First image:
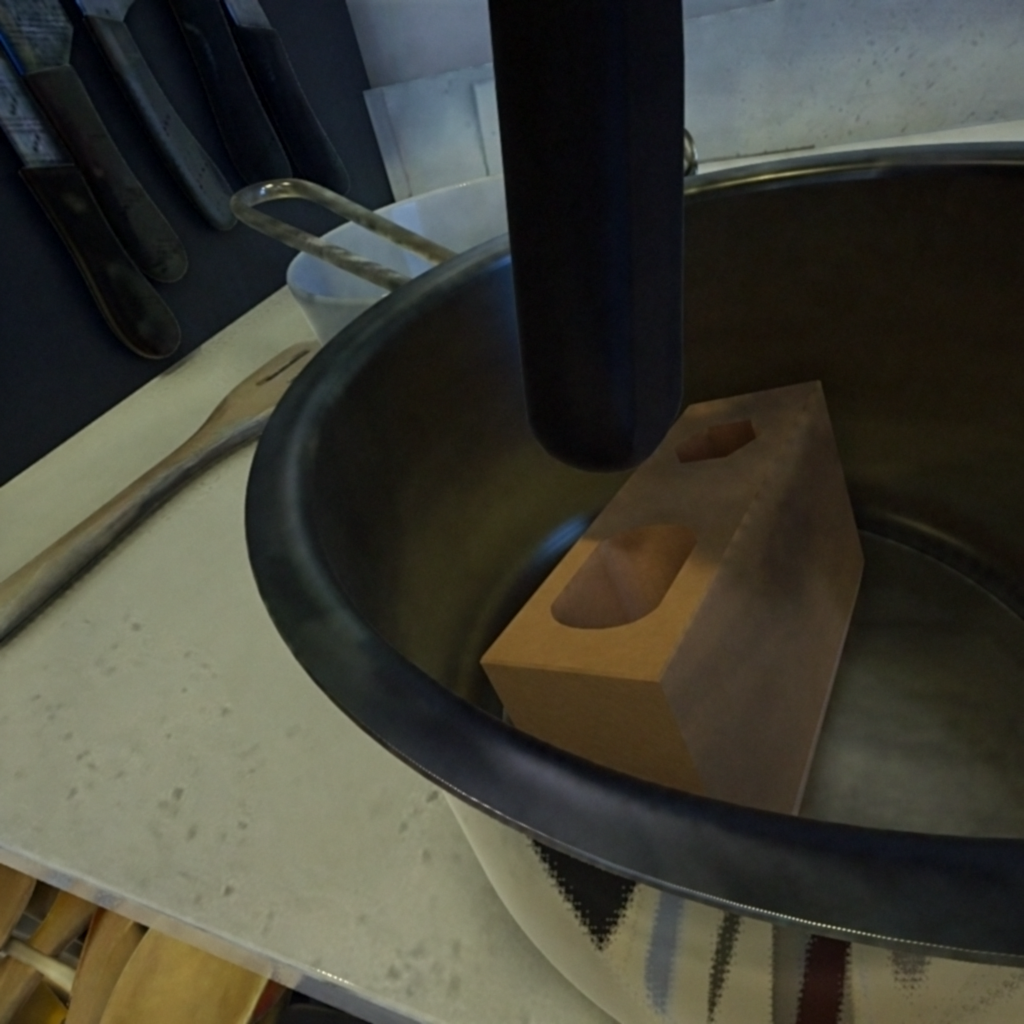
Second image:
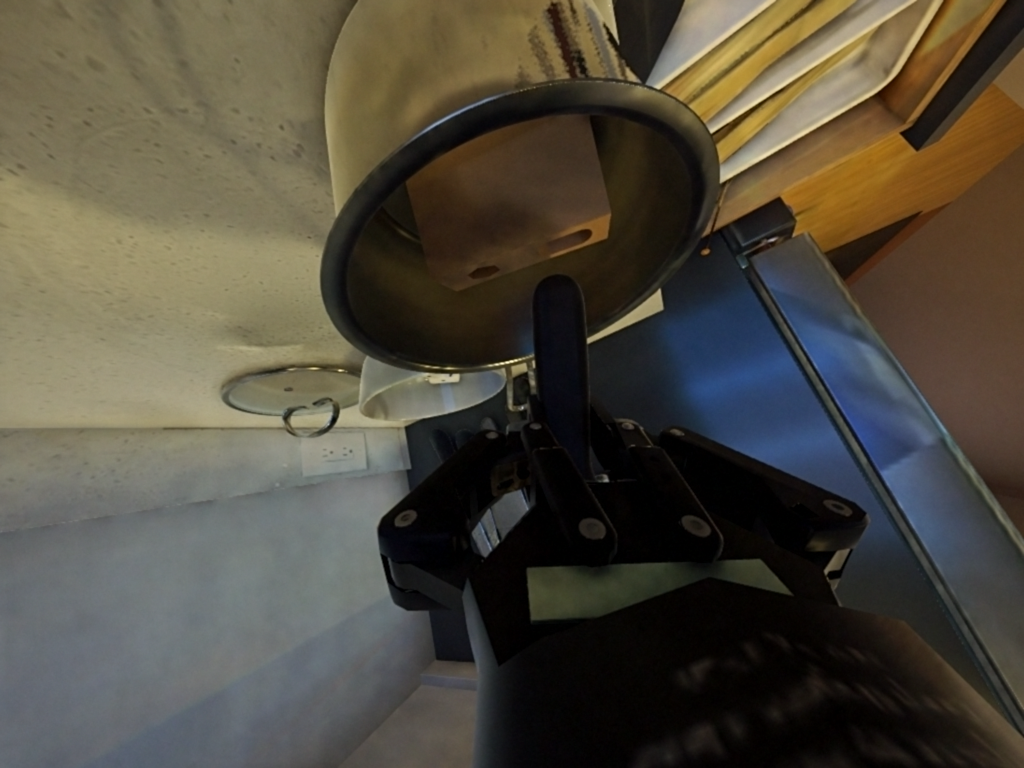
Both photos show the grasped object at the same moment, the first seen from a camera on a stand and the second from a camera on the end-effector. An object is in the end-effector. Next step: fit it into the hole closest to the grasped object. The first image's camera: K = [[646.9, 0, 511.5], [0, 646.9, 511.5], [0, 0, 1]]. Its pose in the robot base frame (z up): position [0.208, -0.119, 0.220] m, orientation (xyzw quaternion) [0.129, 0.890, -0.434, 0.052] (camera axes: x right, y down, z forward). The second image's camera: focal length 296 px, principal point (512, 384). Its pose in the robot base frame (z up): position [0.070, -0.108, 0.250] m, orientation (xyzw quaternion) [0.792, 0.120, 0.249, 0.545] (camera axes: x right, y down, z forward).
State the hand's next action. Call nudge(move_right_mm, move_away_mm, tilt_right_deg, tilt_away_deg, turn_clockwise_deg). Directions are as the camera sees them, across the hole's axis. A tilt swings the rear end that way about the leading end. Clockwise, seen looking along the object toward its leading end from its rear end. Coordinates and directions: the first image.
nudge(-4.4, -8.7, -16, 2, 0)
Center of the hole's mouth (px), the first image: (624, 572)
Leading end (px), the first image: (609, 468)
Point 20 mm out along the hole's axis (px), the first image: (584, 474)
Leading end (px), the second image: (555, 277)
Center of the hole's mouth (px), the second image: (565, 243)
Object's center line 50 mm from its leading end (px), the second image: (561, 360)
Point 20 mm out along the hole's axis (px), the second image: (573, 277)
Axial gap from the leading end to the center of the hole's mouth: 16.0 mm
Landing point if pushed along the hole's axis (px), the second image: (548, 249)
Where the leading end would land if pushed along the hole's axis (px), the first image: (638, 542)
